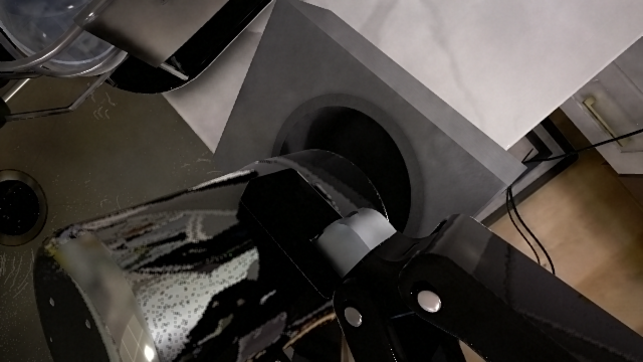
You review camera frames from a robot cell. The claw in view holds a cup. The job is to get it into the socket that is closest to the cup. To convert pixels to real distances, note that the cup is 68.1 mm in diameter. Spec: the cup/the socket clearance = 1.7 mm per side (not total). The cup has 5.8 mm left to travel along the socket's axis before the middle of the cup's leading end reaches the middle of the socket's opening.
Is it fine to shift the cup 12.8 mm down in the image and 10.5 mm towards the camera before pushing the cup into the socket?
No. That move goes the wrong way. Shift the cup 12.8 mm up in the image and 10.5 mm towards the camera. Then slide it straight in.
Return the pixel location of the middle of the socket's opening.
(335, 187)
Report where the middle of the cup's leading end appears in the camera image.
(321, 224)
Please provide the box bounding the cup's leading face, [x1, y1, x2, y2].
[267, 148, 391, 296]
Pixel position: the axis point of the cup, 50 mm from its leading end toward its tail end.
(234, 268)
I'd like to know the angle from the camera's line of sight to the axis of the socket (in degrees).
38°
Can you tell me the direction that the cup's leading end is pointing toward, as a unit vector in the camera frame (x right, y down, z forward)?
[0.59, -0.20, 0.78]
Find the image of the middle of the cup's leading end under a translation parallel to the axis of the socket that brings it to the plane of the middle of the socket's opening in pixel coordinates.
(329, 220)
